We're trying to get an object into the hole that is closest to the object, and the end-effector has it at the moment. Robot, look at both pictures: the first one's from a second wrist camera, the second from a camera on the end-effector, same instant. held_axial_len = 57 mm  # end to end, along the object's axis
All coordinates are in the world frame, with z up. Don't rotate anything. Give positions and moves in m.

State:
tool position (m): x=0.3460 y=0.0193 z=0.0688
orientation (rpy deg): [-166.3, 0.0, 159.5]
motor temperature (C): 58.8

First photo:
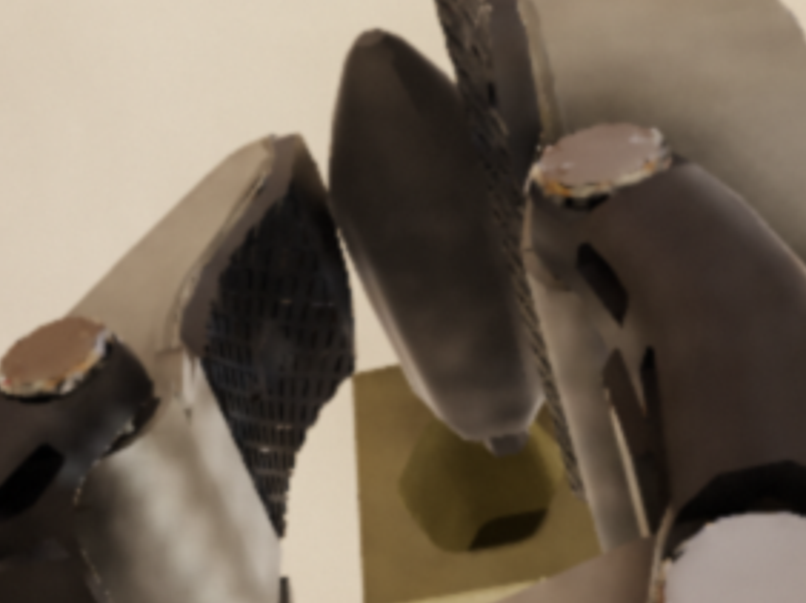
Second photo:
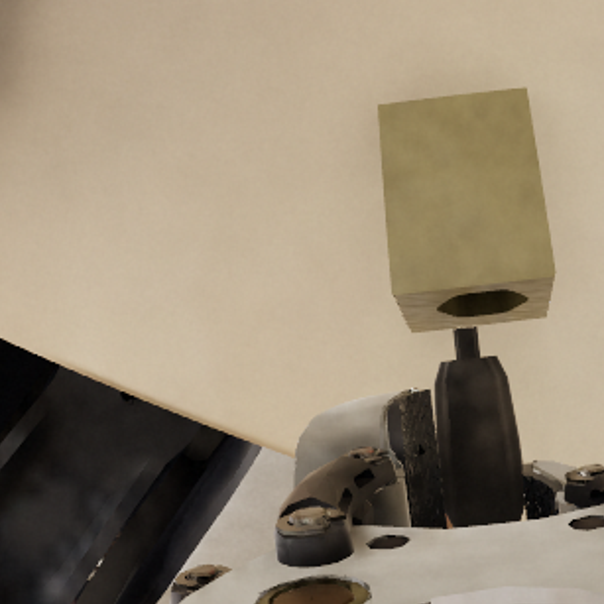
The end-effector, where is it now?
x=0.3460 y=0.0193 z=0.0688
